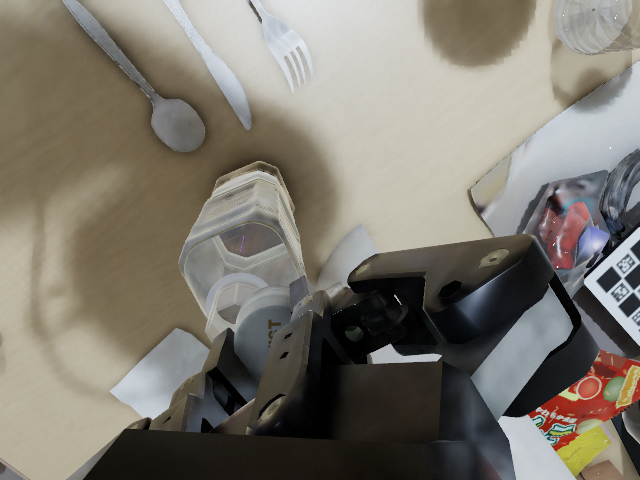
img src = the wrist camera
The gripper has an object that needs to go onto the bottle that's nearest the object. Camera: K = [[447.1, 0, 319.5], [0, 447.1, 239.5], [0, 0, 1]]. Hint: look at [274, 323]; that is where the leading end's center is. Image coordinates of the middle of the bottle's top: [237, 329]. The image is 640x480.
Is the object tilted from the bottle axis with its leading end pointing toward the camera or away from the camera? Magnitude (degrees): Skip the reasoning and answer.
Away, 11 degrees
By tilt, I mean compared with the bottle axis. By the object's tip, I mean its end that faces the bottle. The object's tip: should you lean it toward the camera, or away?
toward
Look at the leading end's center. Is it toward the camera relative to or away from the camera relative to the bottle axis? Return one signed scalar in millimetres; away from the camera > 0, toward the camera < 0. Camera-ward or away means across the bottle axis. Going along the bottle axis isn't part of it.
-6.9
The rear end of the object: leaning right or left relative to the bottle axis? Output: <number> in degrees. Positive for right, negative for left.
-1
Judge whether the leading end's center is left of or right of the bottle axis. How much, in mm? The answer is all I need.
Right, 15.1 mm
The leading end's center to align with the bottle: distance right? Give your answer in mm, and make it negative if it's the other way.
-15.1
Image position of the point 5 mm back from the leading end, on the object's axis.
[274, 328]
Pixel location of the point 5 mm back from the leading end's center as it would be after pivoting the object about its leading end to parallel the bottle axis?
[274, 330]
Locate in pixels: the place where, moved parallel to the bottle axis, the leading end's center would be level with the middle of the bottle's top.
[274, 316]
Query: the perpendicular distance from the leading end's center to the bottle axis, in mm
16.6 mm
